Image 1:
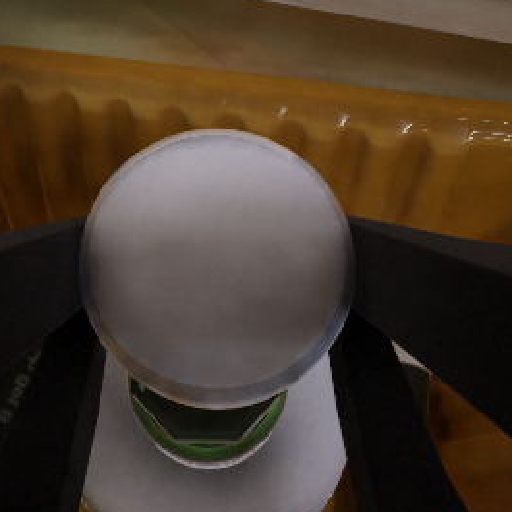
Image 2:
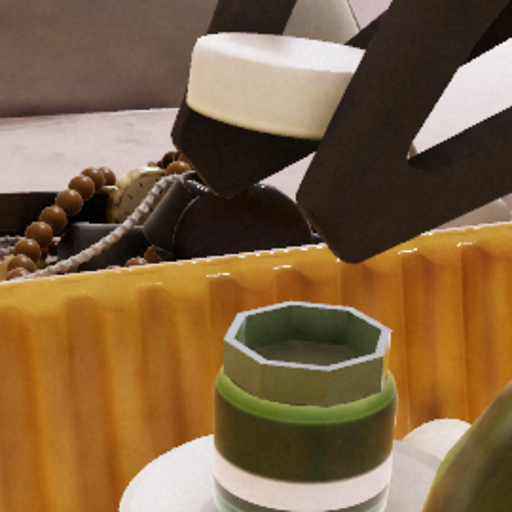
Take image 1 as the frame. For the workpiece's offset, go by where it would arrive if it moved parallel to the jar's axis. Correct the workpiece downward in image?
Yes
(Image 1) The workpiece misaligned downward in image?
No
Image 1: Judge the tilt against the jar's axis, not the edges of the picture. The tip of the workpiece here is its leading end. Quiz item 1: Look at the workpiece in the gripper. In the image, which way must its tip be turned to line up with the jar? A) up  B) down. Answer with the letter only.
B
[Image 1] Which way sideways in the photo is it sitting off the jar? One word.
right
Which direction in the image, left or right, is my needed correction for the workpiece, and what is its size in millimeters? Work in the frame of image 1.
Left, 2 mm
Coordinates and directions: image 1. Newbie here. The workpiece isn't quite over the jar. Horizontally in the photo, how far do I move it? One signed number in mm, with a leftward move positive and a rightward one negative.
+2 mm
